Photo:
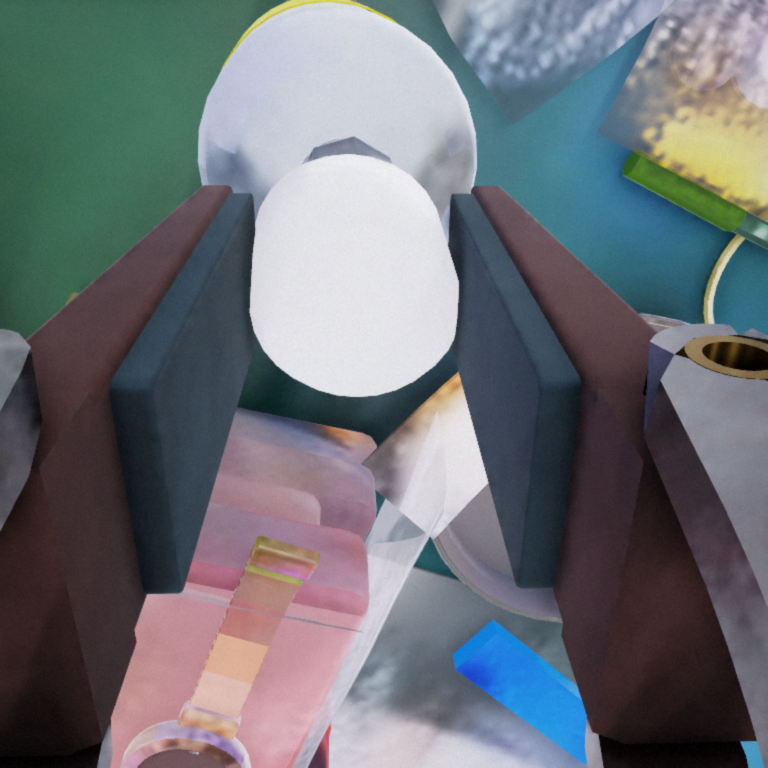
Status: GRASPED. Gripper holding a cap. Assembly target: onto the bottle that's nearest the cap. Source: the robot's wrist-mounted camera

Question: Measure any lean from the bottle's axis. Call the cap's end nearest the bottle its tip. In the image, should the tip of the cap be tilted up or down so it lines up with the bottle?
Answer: down
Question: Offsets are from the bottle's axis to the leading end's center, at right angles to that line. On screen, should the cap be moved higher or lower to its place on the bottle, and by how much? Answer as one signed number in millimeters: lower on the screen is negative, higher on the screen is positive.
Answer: -3.7 mm
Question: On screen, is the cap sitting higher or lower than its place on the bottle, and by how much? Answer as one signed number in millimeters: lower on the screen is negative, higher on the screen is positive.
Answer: +3.7 mm
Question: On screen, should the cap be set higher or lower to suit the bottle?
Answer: lower
